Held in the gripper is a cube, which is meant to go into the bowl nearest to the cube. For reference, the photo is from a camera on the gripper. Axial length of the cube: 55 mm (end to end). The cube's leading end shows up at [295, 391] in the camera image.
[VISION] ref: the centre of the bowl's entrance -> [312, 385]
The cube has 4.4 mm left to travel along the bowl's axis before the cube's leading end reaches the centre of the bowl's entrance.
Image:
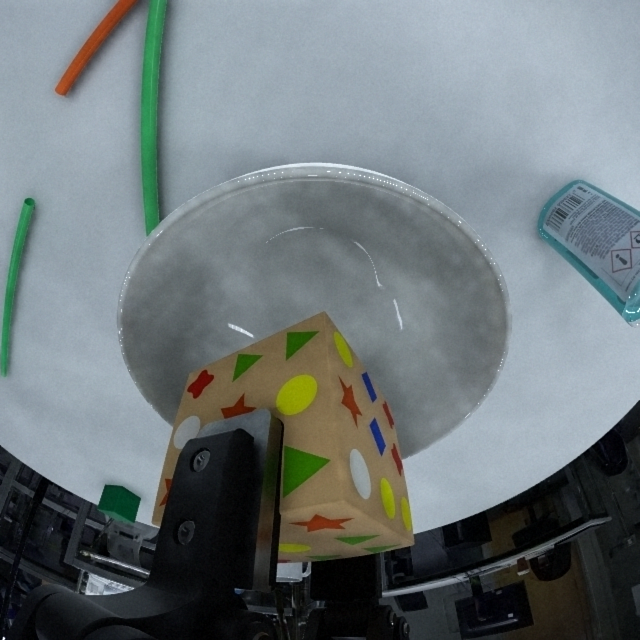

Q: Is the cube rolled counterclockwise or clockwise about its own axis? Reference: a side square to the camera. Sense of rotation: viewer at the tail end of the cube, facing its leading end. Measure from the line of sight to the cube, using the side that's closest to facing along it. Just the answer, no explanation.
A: Counterclockwise

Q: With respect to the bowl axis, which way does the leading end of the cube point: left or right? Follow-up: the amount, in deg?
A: 1 degree left

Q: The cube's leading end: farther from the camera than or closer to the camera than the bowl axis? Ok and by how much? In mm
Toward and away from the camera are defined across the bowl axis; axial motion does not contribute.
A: 1.6 mm closer

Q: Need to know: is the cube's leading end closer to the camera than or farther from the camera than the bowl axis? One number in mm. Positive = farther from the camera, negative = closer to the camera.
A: -1.6
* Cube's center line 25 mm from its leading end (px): [293, 453]
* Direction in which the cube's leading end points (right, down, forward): [-0.03, -0.61, 0.79]
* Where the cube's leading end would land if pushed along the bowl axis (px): [295, 382]
